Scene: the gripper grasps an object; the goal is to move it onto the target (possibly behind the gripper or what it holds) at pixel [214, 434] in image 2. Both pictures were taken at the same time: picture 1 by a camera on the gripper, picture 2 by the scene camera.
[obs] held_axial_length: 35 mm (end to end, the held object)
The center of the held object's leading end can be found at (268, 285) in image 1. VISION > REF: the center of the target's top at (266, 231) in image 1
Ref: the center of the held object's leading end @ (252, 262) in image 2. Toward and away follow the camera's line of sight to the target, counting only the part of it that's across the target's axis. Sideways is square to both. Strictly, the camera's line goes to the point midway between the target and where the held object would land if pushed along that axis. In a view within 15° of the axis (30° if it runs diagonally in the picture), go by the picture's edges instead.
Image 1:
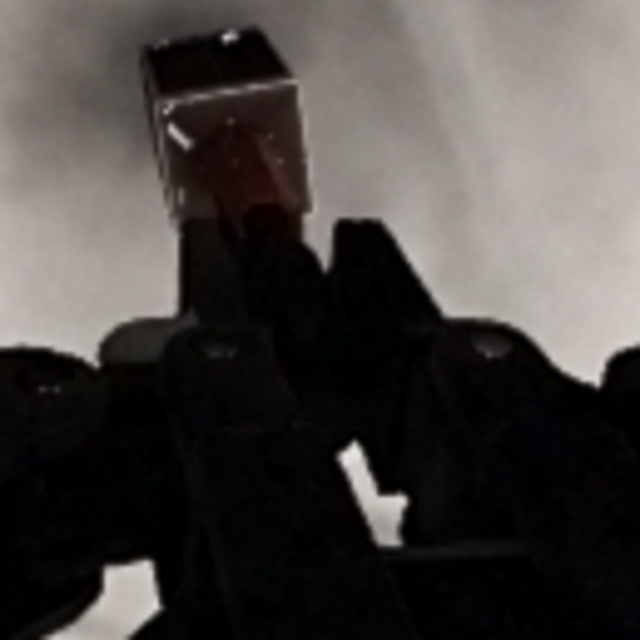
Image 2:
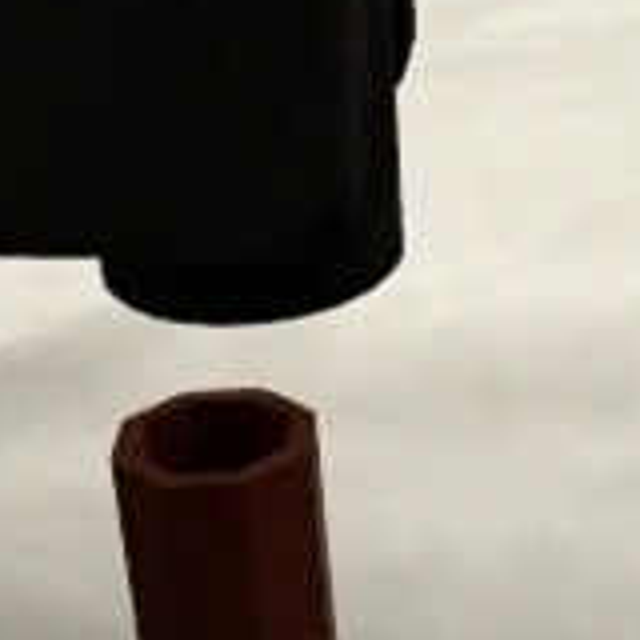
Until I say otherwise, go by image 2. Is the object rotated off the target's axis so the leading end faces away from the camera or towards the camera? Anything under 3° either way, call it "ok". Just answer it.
ok
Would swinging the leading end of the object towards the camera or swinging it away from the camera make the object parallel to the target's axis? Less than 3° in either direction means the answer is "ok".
ok
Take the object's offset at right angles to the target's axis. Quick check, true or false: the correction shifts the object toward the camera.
False
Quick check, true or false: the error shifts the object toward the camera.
True
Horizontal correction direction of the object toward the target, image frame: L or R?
L
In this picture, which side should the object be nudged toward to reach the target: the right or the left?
It should be nudged toward the left.
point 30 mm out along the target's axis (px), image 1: (300, 316)
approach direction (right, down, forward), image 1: [0.01, -0.38, 0.93]
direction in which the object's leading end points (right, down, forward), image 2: [0.10, 0.85, 0.52]
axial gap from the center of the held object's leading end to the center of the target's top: 11.6 mm
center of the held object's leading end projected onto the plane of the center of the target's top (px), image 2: (271, 445)
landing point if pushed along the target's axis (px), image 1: (256, 254)
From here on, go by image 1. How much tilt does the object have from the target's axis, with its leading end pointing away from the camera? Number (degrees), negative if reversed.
-1
